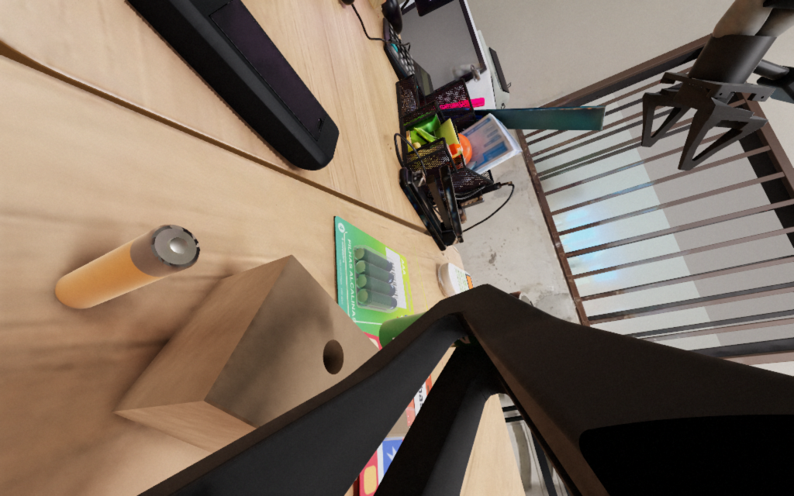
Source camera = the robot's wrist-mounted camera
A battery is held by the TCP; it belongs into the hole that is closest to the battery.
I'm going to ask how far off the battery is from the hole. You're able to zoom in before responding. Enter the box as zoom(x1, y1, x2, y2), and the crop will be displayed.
zoom(260, 240, 430, 410)
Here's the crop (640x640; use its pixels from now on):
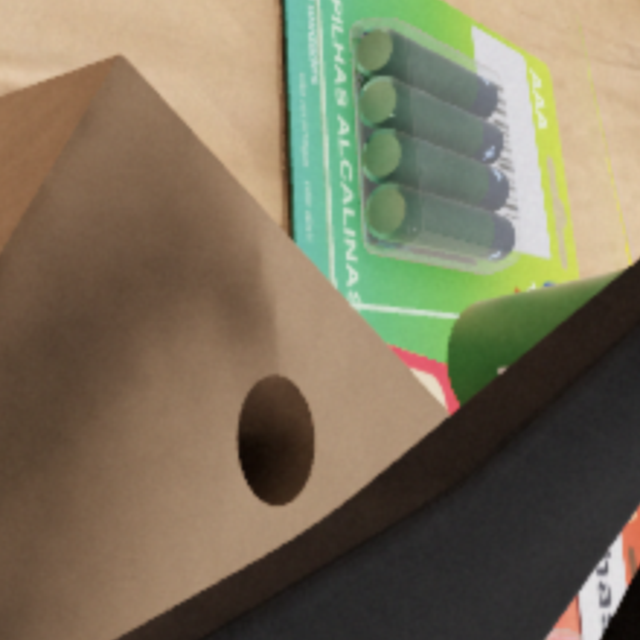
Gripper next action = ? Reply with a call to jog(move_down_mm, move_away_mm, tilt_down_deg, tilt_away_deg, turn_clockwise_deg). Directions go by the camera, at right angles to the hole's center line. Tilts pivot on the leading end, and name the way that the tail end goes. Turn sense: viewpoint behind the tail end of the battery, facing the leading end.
jog(3.2, 5.3, -1, 18, 0)
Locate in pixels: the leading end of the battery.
(487, 364)
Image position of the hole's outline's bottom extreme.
(283, 505)
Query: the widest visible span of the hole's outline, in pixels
131 px
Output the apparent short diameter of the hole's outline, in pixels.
77 px
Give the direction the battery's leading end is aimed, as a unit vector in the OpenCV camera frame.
[-0.72, 0.31, 0.62]
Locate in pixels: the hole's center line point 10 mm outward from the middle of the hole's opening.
(364, 424)
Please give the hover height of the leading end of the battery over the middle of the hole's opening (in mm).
26 mm
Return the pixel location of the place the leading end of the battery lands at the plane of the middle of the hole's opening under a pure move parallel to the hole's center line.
(238, 409)
